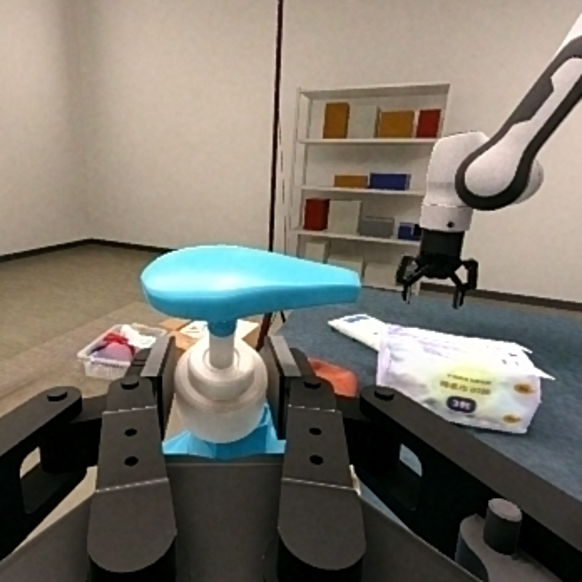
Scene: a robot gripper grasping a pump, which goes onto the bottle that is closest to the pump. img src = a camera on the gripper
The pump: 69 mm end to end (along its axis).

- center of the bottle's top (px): [238, 410]
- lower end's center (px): [220, 400]
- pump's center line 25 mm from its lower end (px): [221, 361]
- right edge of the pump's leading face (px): [264, 402]
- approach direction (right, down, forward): [-0.03, 0.96, 0.27]
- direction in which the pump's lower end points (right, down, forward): [-0.02, 0.77, 0.64]
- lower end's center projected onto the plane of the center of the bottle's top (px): [219, 429]

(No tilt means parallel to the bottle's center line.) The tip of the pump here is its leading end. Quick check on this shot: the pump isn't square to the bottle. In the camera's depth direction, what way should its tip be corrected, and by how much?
Toward the camera, 24°

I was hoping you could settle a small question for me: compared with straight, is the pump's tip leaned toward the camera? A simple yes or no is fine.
No

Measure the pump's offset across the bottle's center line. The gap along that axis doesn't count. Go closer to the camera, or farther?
Farther.

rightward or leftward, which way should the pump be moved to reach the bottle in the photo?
rightward
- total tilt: 24°
